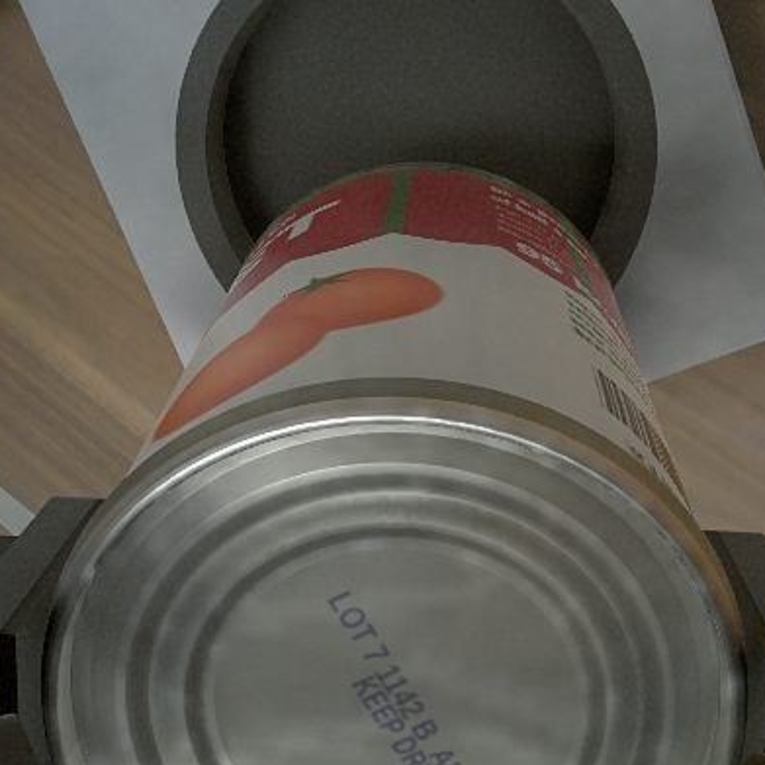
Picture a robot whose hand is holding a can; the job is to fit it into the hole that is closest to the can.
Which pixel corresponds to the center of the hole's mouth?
[416, 160]

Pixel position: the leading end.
[423, 361]

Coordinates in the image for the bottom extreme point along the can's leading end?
[424, 541]

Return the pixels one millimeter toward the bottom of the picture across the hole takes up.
6.2

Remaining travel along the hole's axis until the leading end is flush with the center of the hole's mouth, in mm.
Can't tell exactly when looking along the axis: roughly 0 to 11 mm. A look from the side would help.

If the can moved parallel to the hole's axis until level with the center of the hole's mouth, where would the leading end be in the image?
[423, 353]

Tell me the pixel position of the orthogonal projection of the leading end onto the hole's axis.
[415, 164]

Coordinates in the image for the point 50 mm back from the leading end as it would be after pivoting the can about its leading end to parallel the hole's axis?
[414, 463]

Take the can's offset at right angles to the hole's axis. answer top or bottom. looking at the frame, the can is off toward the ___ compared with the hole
bottom

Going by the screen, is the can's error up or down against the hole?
The error is down on the screen.

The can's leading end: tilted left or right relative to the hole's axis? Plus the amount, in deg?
right, 0.2°

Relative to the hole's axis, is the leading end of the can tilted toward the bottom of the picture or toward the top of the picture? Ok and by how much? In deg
up, 4.8°

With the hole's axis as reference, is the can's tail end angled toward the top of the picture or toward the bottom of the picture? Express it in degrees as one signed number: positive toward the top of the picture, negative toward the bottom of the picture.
-4.8
